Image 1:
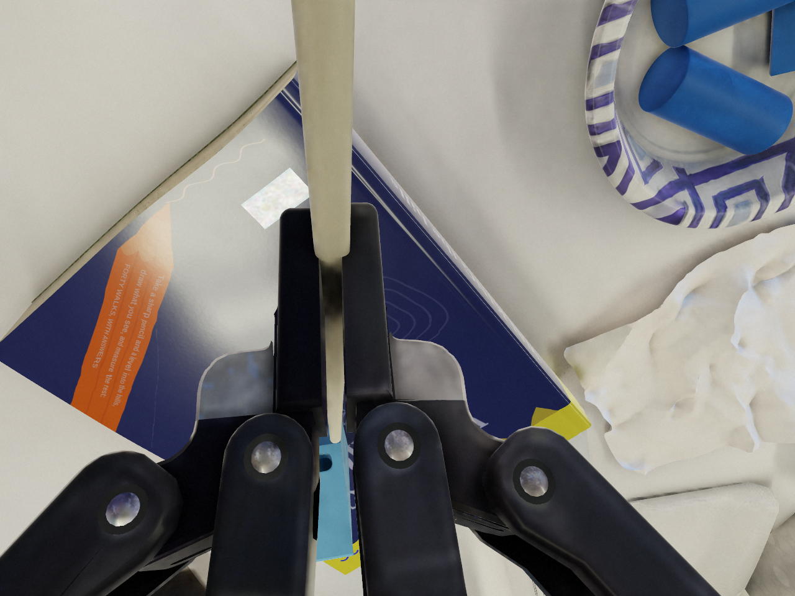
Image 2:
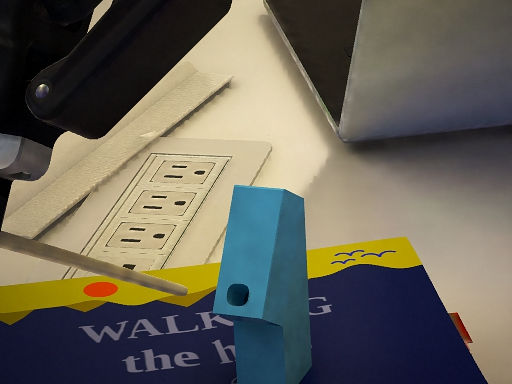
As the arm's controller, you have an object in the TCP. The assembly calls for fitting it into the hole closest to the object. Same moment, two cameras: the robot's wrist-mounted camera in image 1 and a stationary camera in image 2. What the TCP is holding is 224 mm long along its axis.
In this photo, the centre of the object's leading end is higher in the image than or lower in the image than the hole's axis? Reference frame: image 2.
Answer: Lower

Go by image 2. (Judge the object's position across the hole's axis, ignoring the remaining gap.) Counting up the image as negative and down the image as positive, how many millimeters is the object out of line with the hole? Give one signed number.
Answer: +5 mm

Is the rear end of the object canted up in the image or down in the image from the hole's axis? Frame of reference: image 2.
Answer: Down

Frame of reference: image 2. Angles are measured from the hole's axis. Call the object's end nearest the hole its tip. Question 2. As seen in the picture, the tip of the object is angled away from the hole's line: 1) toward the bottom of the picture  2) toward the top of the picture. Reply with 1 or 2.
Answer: 2

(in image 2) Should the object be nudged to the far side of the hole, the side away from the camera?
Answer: No

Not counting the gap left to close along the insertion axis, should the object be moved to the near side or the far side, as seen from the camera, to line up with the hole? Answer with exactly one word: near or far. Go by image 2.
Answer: near
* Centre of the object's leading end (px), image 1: [335, 439]
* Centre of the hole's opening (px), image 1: [322, 462]
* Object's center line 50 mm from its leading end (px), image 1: [334, 403]
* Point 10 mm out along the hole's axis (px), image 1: [321, 458]
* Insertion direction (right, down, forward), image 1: [-0.09, 0.43, 0.90]
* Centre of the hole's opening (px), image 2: [237, 294]
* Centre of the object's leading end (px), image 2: [183, 291]
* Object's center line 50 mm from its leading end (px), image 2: [107, 269]
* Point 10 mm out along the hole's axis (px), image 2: [224, 290]
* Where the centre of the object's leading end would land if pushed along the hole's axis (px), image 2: [219, 303]
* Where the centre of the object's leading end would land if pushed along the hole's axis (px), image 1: [336, 451]
